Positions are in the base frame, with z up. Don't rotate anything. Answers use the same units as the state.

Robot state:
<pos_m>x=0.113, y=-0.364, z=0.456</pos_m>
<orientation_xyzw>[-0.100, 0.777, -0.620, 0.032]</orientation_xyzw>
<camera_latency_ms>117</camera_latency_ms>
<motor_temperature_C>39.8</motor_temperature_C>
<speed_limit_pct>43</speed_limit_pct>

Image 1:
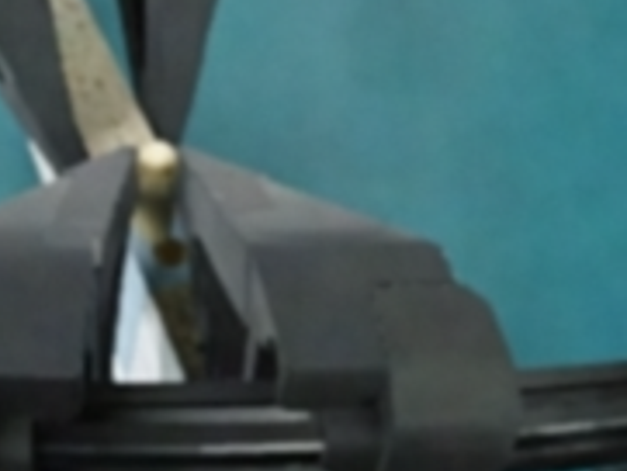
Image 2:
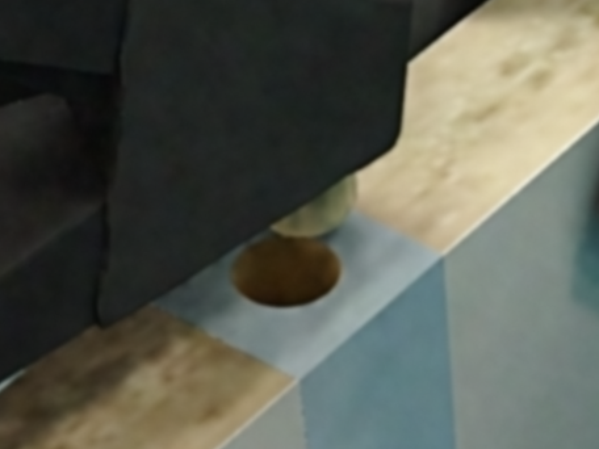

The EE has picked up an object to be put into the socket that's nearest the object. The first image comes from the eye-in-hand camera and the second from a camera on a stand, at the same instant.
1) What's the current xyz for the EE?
x=0.113, y=-0.364, z=0.456
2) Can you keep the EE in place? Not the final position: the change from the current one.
x=0.000, y=0.000, z=0.000
